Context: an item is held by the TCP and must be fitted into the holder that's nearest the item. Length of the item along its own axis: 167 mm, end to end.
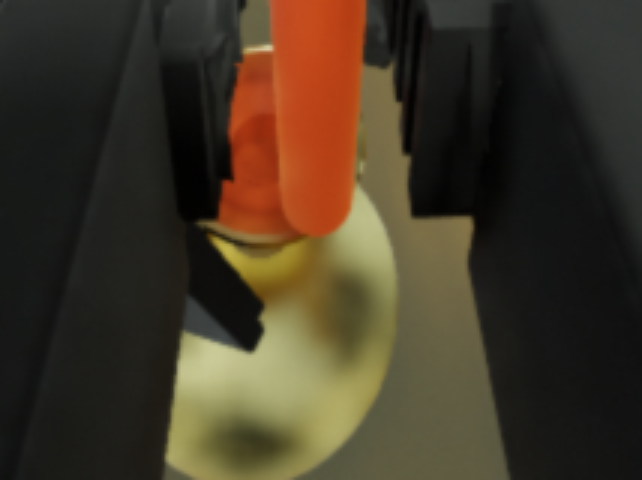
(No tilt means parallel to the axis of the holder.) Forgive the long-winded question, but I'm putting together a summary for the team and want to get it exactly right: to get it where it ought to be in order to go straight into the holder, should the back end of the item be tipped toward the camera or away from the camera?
Away
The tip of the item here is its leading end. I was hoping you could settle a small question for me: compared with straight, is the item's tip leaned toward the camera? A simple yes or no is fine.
No
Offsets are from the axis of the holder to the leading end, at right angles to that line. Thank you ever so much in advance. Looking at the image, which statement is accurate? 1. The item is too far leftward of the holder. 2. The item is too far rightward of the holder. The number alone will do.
2
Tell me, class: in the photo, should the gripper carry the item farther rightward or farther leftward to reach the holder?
It should carry it farther leftward.
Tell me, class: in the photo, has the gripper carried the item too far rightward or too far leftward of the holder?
It has carried it too far rightward.
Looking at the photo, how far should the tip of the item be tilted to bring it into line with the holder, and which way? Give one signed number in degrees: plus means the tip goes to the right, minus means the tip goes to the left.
-4.3°
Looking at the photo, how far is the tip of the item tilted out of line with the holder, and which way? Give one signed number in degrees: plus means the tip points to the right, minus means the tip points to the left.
4.3°
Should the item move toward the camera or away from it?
away
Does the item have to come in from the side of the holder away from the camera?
No
